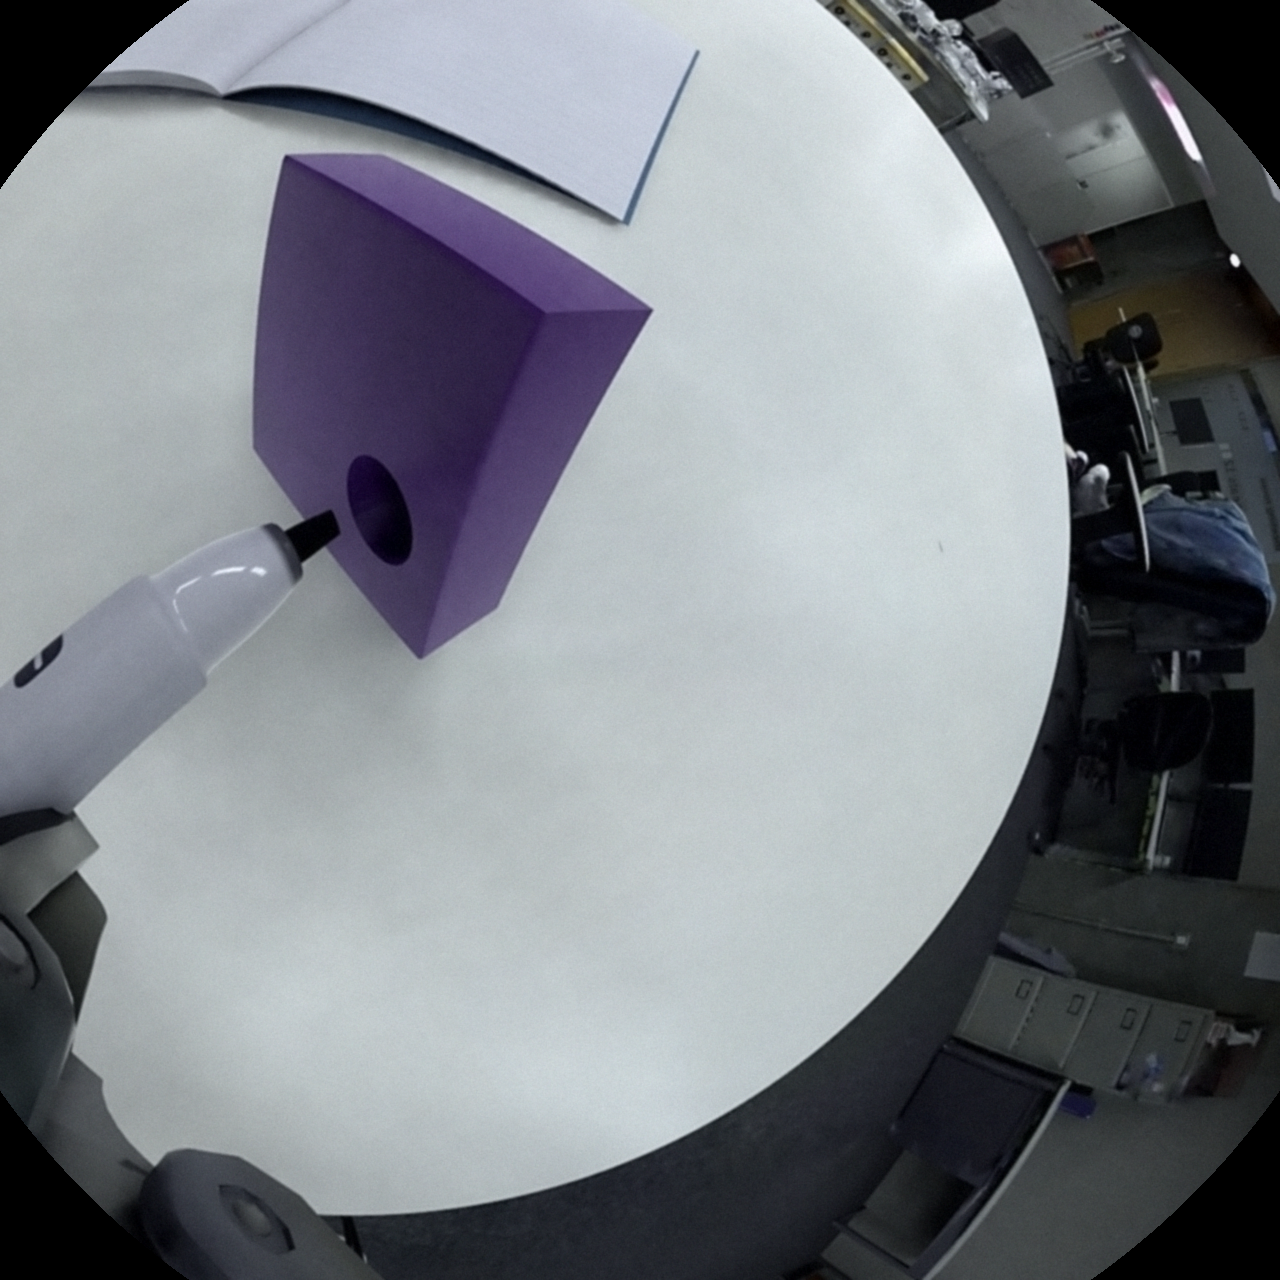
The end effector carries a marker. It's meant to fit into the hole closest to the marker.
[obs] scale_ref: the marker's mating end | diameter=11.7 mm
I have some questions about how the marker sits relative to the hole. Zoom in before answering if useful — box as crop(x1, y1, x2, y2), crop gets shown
crop(20, 250, 510, 740)
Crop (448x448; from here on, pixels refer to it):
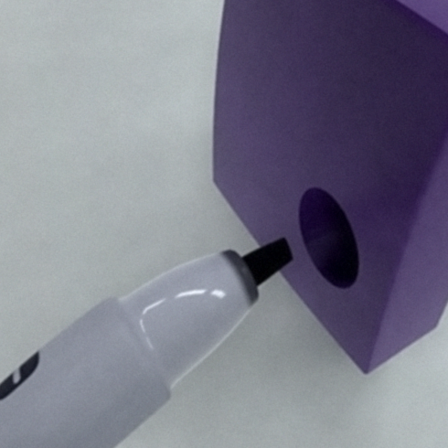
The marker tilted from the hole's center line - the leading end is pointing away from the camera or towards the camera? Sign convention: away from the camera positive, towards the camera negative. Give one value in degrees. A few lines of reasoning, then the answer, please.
If it were straight, the marker would be seen about 67° from end-on
It's seen about 70° from end-on
Its rear end leans 70 - 67 = 3° away from the camera, so its leading end points towards the camera
So: -3
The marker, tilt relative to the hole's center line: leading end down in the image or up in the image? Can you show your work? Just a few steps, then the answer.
Leading end at [291, 246]
30 mm back along its center line: [122, 361]
If it were straight, that would be at [112, 343]
The difference has a component of 20.3 px down in the image
At about 7.68 px/mm, that's 20.3 / 7.68 = 2.6 mm
Its rear end leans asin(2.6 / 30) = 5° that way, so its leading end points up in the image
So: up
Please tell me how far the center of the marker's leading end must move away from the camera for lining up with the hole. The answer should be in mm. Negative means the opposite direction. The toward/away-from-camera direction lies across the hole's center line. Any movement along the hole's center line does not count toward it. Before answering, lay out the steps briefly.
Leading end at [291, 246], hole at [326, 239]
Gap along the axis ≈ 4.9 mm
Pushed straight in, it lands at [317, 234]
Its miss has a component of 6.4 px away from the camera
Scale that way ≈ 2.95 px/mm
Offset = 6.4 / 2.95 = 2.2 mm
So: -2.2
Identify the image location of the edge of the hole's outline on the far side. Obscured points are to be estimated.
[305, 248]
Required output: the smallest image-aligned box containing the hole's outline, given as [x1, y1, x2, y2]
[298, 187, 358, 288]
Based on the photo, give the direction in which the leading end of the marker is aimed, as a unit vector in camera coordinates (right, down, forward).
[0.55, -0.56, 0.62]
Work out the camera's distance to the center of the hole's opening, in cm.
7.7 cm
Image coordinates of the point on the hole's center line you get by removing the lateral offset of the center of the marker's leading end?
[300, 251]
